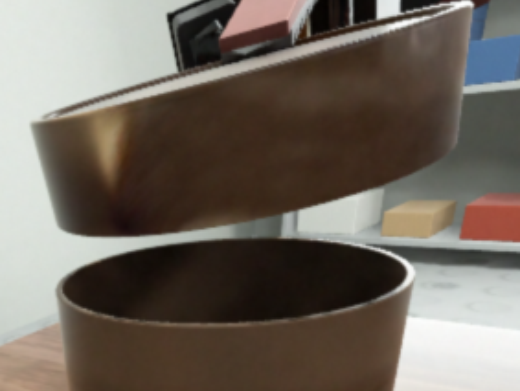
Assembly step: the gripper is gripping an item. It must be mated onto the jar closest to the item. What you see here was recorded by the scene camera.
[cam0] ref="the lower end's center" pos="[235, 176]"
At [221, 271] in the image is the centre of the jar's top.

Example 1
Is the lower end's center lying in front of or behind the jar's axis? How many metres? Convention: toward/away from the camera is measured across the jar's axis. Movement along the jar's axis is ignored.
in front, 0.003 m
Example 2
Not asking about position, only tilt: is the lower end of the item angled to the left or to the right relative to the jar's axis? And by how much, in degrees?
right, 7°
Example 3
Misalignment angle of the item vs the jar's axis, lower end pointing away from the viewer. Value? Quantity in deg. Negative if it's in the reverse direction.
+4
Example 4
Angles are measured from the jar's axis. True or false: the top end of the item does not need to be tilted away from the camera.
False
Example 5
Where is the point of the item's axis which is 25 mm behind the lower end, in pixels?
[226, 68]
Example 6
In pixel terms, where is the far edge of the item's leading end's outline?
[233, 148]
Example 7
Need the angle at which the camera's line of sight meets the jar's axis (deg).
76°
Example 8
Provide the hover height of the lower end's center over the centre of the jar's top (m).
0.025 m
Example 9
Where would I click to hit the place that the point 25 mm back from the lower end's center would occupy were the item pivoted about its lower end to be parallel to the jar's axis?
[239, 66]
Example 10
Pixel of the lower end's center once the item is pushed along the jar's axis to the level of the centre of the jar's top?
[232, 273]
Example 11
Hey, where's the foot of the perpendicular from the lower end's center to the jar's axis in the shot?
[224, 176]
